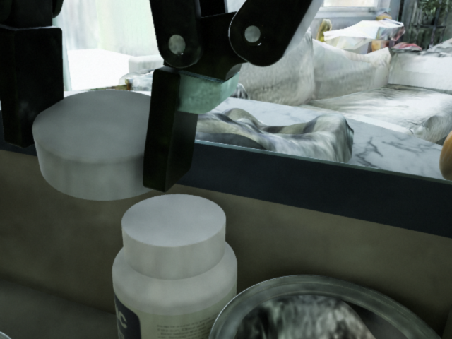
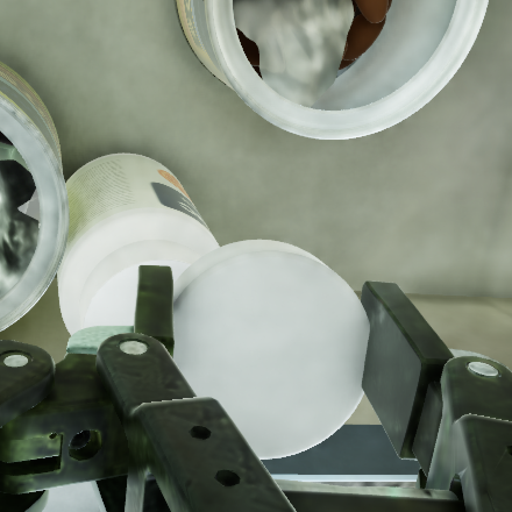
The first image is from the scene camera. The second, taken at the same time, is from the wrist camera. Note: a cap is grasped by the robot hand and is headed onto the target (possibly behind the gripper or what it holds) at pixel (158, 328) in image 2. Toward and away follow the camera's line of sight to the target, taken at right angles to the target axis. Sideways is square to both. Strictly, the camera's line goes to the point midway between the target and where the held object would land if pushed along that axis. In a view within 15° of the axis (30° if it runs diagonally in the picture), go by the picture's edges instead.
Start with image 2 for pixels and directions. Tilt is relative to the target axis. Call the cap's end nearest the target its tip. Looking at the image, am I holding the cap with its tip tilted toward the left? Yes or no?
No
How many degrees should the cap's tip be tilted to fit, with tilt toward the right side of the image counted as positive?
-2°
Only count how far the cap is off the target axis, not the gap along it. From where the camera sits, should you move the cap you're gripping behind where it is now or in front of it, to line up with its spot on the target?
Behind
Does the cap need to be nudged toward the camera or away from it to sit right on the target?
Away from it
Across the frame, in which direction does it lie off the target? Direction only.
right
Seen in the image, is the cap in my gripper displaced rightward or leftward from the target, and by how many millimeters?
Rightward, 21.4 mm
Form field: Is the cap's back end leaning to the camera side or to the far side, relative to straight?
The back end leans 14° to the camera side.
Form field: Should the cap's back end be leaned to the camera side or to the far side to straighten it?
The back end should be leaned 14° to the far side.
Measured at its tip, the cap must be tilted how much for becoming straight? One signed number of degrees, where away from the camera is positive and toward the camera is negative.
-14°
